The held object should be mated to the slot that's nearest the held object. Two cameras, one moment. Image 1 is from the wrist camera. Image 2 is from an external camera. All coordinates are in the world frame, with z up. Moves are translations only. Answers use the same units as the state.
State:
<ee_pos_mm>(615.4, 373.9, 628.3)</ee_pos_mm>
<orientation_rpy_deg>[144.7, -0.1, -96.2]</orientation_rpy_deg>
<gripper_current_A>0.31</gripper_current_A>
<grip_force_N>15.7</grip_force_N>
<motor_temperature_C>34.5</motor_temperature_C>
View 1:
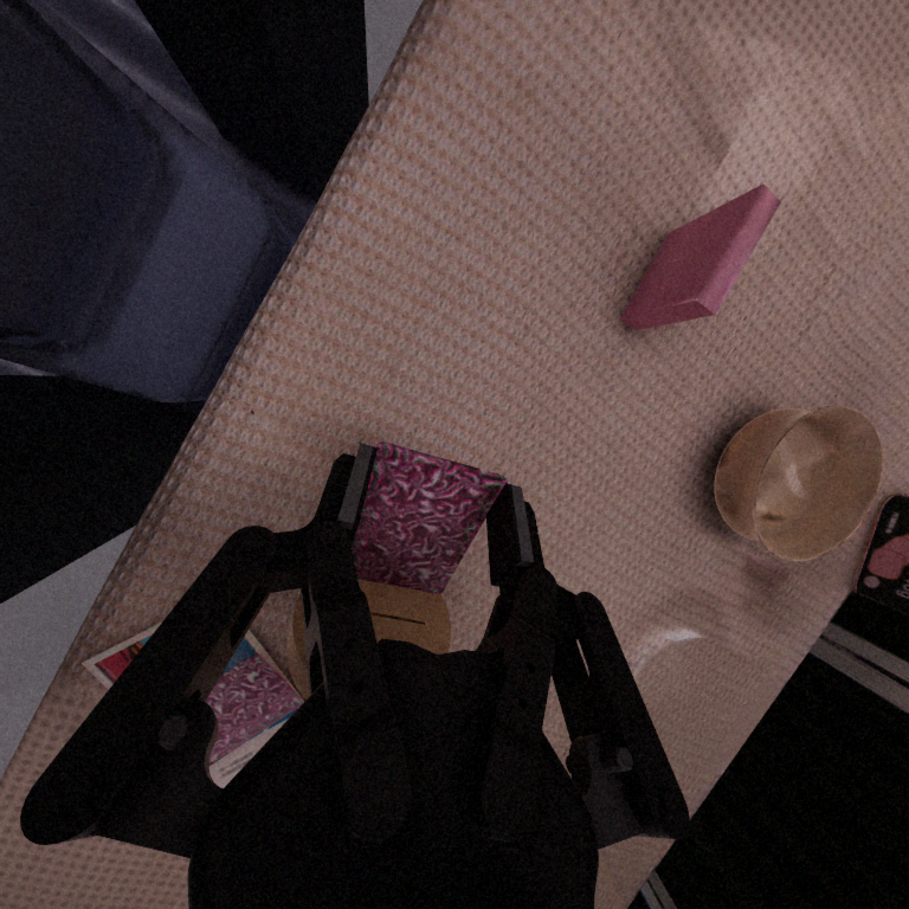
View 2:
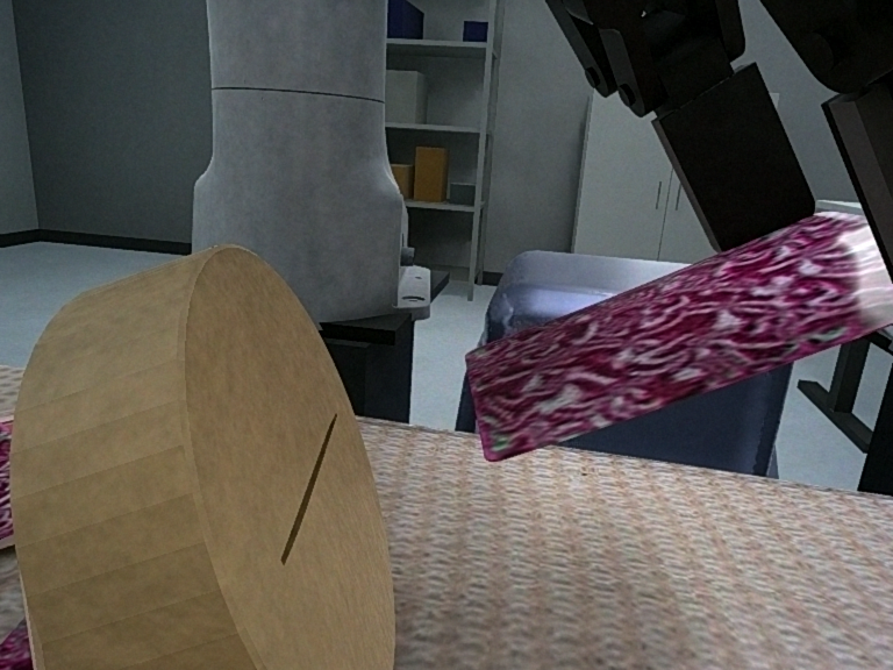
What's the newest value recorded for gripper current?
0.31 A

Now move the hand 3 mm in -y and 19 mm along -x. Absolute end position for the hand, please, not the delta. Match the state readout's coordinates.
(596.4, 370.9, 628.3)
